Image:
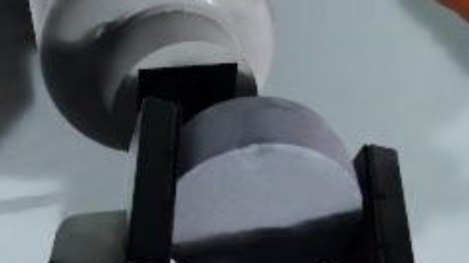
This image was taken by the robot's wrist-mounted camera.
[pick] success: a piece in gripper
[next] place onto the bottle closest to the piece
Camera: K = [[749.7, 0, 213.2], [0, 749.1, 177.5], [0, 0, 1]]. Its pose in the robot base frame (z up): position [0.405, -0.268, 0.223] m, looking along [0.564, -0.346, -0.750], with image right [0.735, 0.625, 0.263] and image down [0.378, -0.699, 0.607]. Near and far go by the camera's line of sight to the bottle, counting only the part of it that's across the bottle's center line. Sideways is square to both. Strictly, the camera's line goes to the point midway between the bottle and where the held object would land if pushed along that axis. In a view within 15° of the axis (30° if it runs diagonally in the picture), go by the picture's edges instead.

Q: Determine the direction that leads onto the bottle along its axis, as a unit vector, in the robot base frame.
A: [0.00, 0.00, -1.00]

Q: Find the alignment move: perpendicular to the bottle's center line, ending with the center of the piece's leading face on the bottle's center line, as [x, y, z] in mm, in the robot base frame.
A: [-12.7, -1.4, 0.0]

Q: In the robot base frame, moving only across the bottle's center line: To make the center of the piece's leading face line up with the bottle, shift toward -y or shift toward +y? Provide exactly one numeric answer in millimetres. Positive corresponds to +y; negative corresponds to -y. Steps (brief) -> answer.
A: Move to the right ≈ -7.4 mm, along [0.48, 0.87, 0.00]
Move further from the camera ≈ -10.4 mm, along [0.87, -0.48, 0.00]
y: -7.4 × 0.87 + -10.4 × -0.48 = -1.4 mm
Answer: -1.4

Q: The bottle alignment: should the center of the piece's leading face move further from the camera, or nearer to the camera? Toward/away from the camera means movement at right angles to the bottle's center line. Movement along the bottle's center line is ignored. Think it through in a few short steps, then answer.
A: Leading end at (253, 167), bottle at (186, 109)
Gap along the axis ≈ 14.2 mm
Pushed straight on, it lands at (233, 129)
Its miss has a component of 38.4 px further from the camera
Scale that way ≈ 3.69 px/mm
Offset = 38.4 / 3.69 = 10.4 mm
Answer: nearer

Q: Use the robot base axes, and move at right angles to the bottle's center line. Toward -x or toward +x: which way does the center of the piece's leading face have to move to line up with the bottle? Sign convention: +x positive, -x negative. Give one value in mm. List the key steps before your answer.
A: Move to the right ≈ -7.4 mm, along [0.48, 0.87, 0.00]
Move further from the camera ≈ -10.4 mm, along [0.87, -0.48, 0.00]
x: -7.4 × 0.48 + -10.4 × 0.87 = -12.6 mm
Answer: -12.6

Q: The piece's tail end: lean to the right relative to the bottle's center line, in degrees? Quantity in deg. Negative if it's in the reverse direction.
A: -13
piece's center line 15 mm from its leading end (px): (260, 219)
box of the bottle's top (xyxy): [111, 41, 258, 169]
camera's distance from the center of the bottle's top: 16.0 cm
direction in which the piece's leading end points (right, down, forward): [-0.05, -0.67, 0.74]
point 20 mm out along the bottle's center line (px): (211, 165)
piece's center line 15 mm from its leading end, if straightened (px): (276, 213)
